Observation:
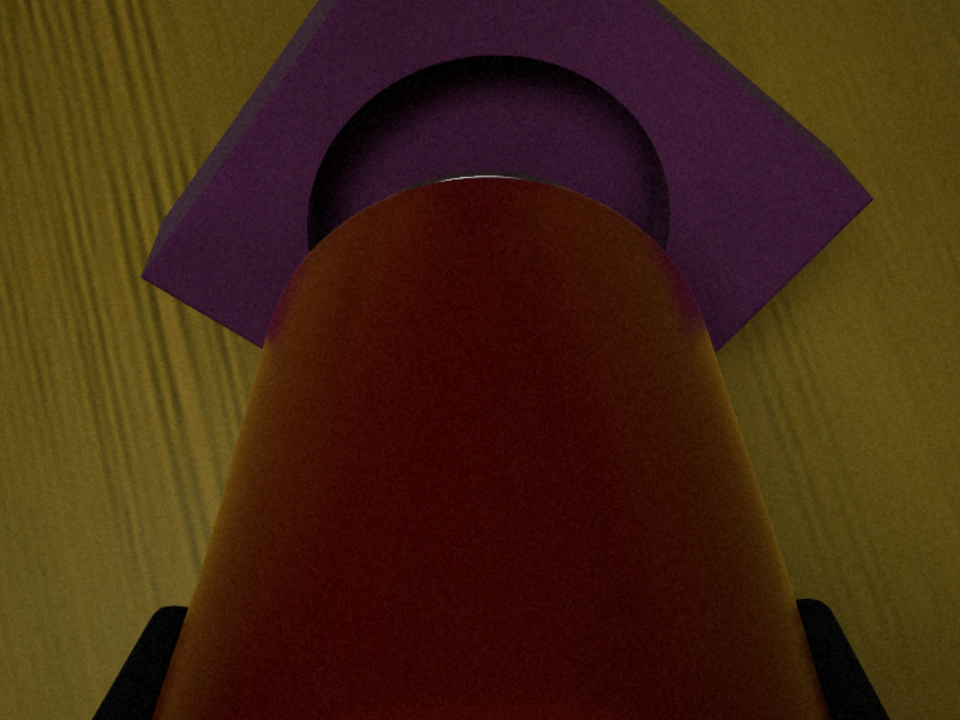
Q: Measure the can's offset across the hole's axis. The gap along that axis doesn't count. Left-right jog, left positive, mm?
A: -3.1 mm
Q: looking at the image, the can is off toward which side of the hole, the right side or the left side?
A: the left side
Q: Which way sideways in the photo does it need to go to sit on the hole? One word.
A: right
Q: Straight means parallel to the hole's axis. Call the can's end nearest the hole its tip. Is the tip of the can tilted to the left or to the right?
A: The tip is tilted to the right.
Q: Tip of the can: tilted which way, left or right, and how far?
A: 4° to the right
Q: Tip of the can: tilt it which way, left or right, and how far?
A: 4° to the left
